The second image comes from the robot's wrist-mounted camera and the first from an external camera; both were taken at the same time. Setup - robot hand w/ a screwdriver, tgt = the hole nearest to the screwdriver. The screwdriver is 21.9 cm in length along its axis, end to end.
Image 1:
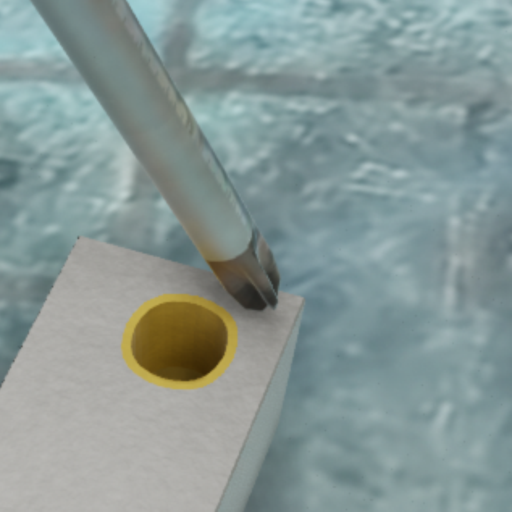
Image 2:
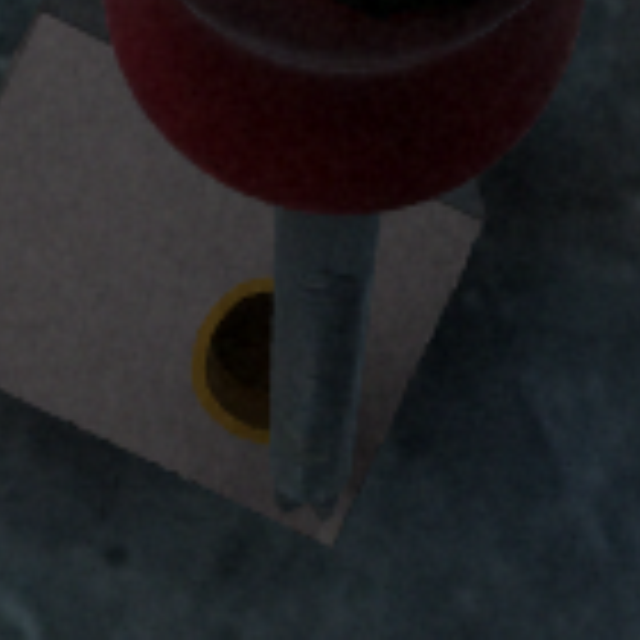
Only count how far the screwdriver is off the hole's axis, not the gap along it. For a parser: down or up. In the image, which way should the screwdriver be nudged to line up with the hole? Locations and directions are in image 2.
up
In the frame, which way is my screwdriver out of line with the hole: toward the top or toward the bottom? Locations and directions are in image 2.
bottom
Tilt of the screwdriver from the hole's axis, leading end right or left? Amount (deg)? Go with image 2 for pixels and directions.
left, 1°
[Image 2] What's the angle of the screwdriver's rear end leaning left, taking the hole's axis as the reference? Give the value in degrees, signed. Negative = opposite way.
-1
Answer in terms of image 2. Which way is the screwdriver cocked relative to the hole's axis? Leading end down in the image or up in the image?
down
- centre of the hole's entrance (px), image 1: [179, 340]
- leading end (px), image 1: [269, 304]
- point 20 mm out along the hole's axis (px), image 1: [183, 222]
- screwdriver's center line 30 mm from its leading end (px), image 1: [159, 128]
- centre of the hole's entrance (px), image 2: [274, 362]
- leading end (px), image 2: [308, 498]
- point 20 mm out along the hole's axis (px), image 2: [271, 417]
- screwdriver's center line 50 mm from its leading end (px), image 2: [318, 351]
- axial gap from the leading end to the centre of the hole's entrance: 2 mm
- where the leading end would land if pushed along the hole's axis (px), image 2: [308, 492]
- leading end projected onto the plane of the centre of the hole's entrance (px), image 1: [267, 313]
